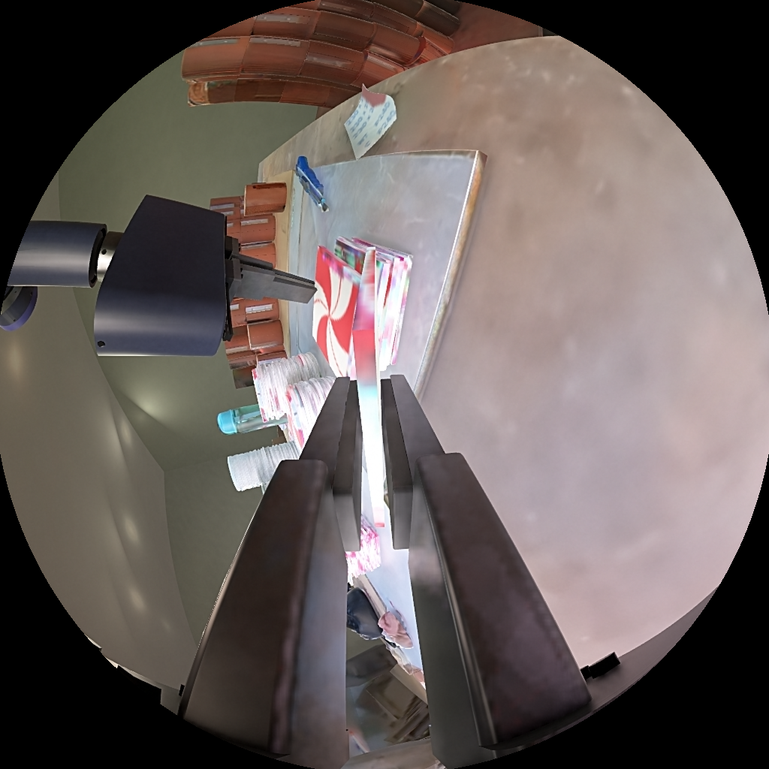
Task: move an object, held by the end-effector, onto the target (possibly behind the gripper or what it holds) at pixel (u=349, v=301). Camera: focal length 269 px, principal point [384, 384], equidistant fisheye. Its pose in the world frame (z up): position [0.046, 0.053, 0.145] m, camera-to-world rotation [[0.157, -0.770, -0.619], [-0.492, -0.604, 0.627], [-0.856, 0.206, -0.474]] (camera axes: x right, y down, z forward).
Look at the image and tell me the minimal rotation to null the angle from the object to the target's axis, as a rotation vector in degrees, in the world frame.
[0, 0, 0]
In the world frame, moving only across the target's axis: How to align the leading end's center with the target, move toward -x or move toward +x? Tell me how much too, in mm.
5.6 mm +x
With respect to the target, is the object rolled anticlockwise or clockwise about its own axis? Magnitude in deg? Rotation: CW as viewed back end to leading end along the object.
2 degrees clockwise
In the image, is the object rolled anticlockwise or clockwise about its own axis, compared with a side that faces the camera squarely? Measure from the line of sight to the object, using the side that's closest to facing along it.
Clockwise
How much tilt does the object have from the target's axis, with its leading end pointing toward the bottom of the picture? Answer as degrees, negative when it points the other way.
0
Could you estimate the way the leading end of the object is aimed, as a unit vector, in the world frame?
[0.00, 0.00, -1.00]
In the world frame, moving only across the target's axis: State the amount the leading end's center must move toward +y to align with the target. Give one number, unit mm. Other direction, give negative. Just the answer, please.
14.3
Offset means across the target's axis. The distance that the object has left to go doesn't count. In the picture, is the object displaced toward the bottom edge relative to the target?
Yes
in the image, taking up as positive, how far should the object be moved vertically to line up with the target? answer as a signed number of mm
+11.1 mm
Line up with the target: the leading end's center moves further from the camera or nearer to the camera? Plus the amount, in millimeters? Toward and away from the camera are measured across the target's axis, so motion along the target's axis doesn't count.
Unclear from this view: somewhere between 7.0 mm further and 17.0 mm further. I'd look again from closer, or from another side.
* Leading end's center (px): [335, 314]
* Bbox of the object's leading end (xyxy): [316, 245, 369, 394]
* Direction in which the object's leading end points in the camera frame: [0.86, -0.20, 0.47]
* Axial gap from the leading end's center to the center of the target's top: 18.4 mm
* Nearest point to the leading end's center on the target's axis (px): [330, 302]
